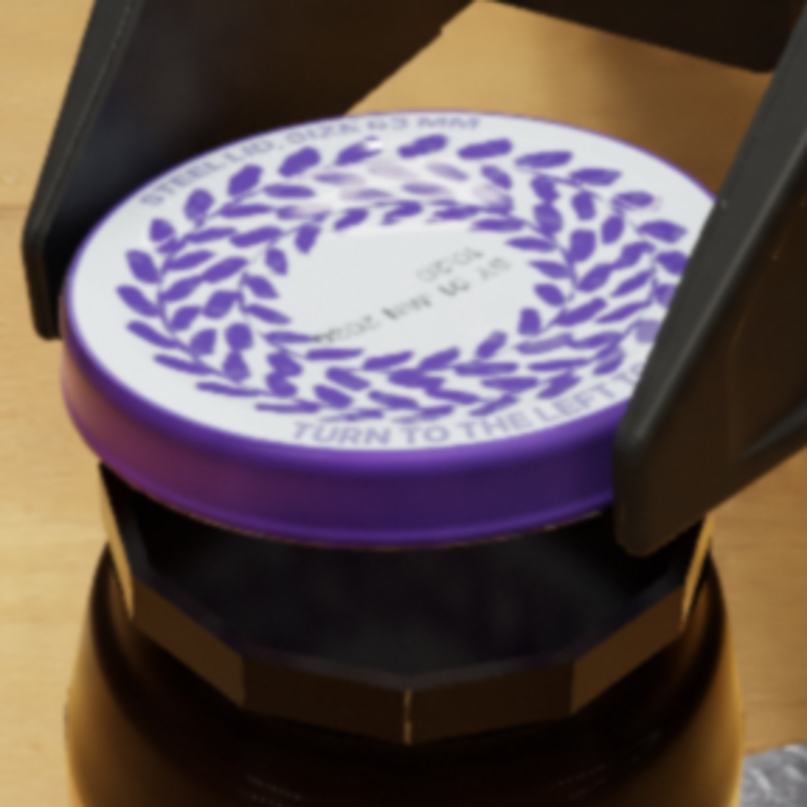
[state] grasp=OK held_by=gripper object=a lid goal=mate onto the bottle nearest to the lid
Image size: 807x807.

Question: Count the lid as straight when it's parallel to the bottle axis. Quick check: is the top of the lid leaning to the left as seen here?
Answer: Yes.
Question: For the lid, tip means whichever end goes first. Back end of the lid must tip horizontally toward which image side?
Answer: Right
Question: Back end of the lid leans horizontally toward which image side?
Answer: Left
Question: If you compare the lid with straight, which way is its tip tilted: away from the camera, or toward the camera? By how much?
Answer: Toward the camera, 9 degrees
